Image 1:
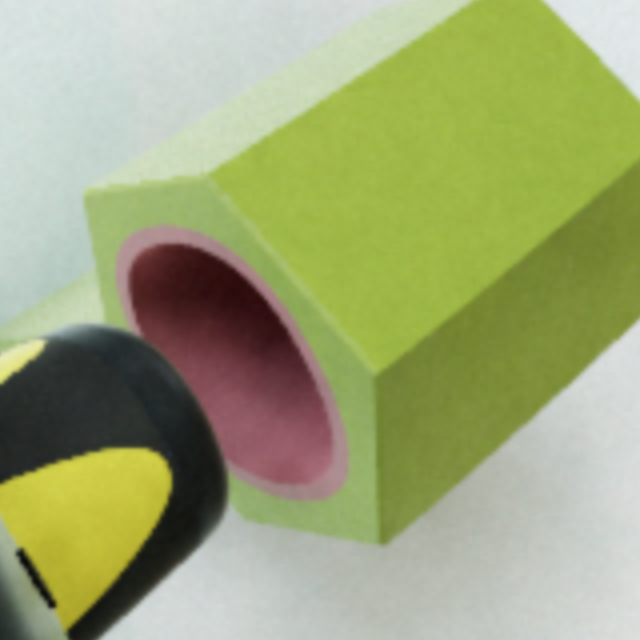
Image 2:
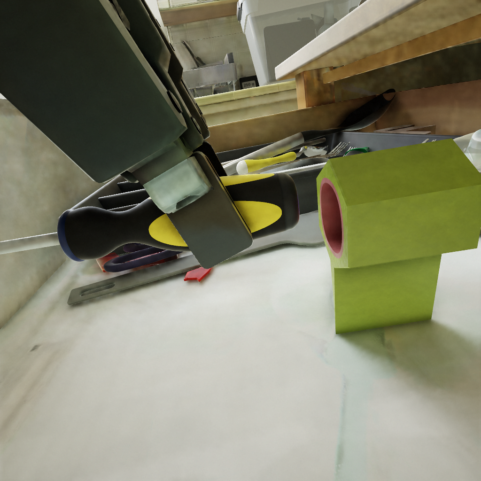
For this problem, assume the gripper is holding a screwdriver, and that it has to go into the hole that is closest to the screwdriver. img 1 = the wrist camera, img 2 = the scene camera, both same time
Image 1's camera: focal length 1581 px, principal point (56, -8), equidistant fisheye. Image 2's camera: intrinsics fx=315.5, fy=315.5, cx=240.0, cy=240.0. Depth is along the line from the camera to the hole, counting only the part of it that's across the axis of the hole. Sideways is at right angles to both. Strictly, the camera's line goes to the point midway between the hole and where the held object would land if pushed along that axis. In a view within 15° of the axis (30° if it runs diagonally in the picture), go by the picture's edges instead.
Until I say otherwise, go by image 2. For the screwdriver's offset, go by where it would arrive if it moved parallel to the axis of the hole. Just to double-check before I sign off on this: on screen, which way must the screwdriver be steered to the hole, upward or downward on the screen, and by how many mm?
Downward, 10 mm
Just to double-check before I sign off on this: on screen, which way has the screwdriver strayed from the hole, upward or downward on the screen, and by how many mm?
Upward, 10 mm
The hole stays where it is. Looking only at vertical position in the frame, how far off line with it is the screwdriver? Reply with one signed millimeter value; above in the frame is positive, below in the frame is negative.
+10 mm
